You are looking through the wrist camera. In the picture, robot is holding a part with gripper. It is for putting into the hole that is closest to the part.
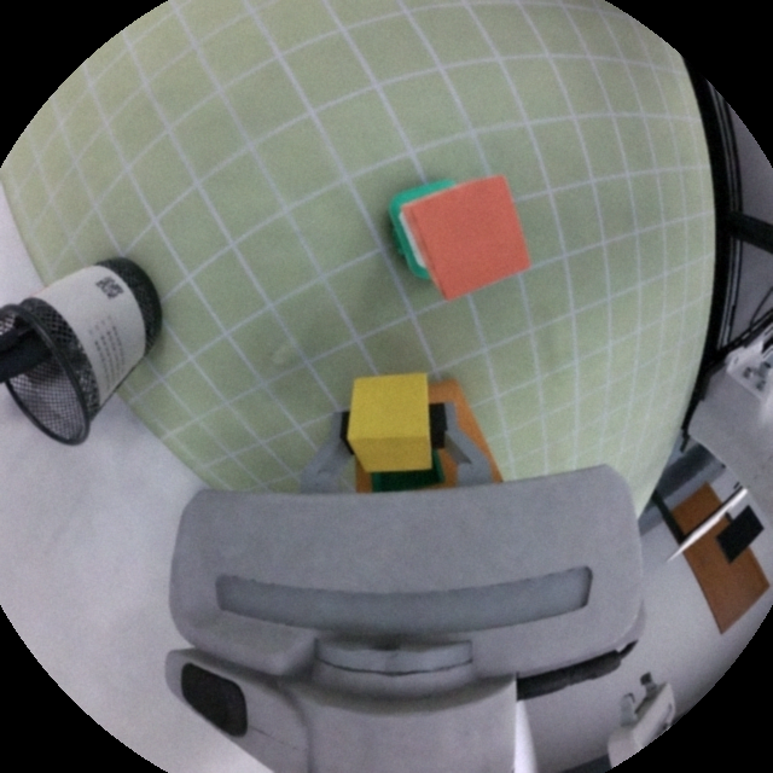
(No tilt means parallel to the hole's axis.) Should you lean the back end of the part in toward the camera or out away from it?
away
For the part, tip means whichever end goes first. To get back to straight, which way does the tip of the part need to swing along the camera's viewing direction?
Toward the camera
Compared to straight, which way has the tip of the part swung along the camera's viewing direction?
Away from the camera
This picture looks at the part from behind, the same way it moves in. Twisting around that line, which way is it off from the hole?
Clockwise.
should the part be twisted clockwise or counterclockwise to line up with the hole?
counterclockwise
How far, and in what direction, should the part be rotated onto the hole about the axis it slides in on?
10 degrees counterclockwise
